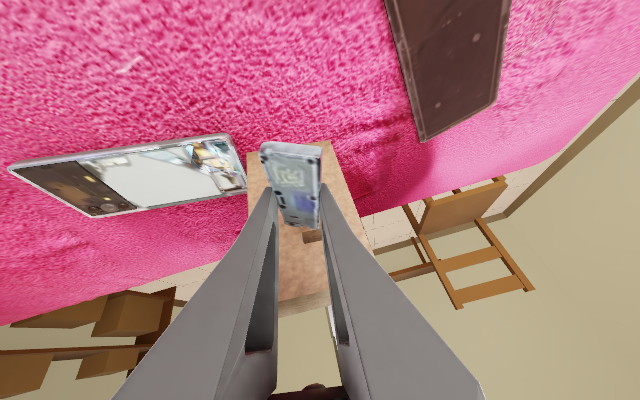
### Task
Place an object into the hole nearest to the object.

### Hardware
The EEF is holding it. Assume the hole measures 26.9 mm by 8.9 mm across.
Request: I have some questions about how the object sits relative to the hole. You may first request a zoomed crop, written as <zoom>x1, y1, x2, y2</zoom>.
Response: <zoom>210, 60, 420, 270</zoom>
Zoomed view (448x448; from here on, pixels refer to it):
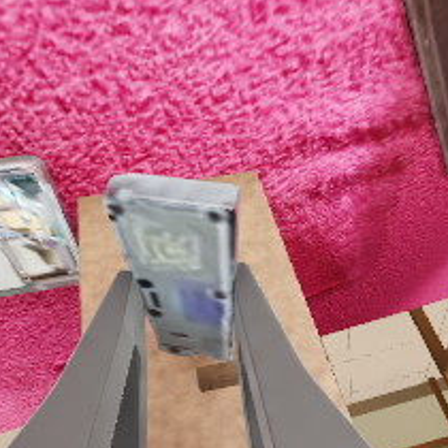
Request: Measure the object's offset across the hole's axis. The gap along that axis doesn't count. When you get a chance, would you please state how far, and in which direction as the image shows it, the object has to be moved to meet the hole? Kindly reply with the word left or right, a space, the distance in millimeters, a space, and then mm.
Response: right 11.0 mm
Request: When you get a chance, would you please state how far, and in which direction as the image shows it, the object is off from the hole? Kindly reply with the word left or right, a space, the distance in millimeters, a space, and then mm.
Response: left 11.0 mm
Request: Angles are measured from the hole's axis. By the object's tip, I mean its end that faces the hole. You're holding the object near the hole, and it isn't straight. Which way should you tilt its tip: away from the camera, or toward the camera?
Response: toward
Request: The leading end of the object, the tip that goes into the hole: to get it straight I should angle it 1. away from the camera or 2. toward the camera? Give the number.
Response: 2
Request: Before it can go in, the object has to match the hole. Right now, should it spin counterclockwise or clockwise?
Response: counterclockwise
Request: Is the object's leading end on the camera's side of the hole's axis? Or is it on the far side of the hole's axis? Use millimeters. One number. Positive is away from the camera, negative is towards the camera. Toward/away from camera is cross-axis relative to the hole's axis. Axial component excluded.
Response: -0.8
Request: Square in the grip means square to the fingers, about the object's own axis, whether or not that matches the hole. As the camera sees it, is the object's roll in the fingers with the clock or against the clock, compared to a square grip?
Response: with the clock
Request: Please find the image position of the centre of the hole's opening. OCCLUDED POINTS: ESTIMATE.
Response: (235, 372)
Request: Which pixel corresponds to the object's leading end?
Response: (197, 351)
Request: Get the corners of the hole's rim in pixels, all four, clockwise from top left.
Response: (191, 368), (272, 351), (280, 376), (196, 393)
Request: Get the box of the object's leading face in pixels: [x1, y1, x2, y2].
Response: [163, 339, 230, 364]
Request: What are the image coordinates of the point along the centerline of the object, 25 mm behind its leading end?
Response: (189, 310)
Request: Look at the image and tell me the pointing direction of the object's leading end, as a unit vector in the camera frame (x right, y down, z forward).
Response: [0.00, 0.49, 0.87]
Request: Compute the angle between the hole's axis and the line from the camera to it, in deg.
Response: 26
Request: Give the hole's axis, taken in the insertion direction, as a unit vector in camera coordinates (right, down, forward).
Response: [0.01, 0.58, 0.82]
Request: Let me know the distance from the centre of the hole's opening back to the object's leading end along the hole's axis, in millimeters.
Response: 17.2
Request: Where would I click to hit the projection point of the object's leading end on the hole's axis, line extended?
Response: (235, 345)
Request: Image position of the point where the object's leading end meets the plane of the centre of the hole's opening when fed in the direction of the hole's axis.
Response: (201, 377)
